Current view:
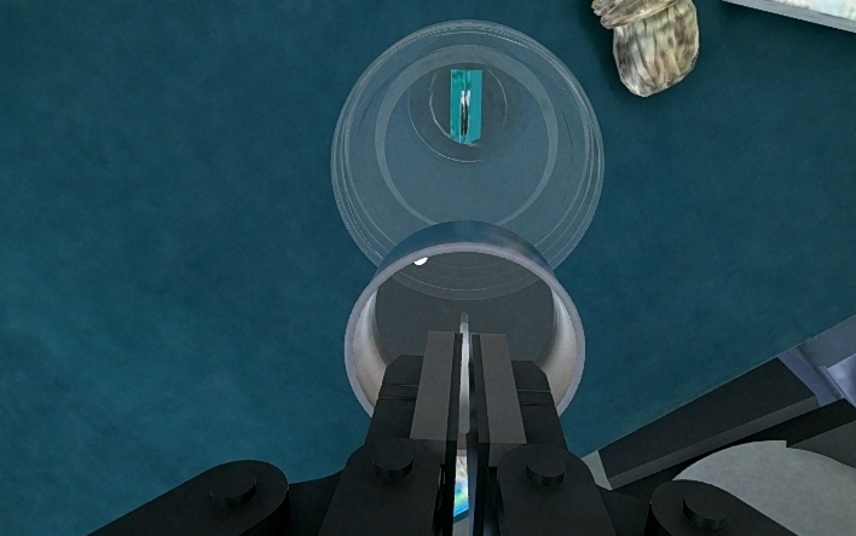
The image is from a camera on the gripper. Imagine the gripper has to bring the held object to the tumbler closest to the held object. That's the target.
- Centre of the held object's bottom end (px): [464, 314]
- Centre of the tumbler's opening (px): [466, 176]
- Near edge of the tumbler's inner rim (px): [466, 44]
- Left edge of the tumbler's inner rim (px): [345, 177]
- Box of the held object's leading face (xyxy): [366, 219, 562, 398]
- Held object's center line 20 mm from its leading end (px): [464, 354]
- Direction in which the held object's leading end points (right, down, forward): [0.01, -0.37, 0.93]
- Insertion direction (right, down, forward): [0.01, -0.37, 0.93]
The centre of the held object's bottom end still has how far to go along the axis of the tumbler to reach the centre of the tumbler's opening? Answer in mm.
Can't tell exactly when looking along the axis: about 0 to 12 mm. A look from the side would settle it.
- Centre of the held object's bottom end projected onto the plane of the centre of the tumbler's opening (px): [464, 312]
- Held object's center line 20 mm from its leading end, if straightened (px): [464, 354]
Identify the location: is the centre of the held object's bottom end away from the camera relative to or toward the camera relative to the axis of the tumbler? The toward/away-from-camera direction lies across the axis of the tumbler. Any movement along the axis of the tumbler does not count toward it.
Away
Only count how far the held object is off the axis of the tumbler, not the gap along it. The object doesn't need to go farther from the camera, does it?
No, it doesn't.
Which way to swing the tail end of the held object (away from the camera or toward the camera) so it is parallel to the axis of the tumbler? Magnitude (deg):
0 deg
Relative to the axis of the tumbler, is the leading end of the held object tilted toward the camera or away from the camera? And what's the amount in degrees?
0 deg
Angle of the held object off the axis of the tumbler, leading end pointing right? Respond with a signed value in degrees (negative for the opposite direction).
0
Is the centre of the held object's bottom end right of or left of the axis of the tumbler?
Left
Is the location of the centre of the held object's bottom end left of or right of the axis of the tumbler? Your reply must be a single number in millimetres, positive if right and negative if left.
-0.8
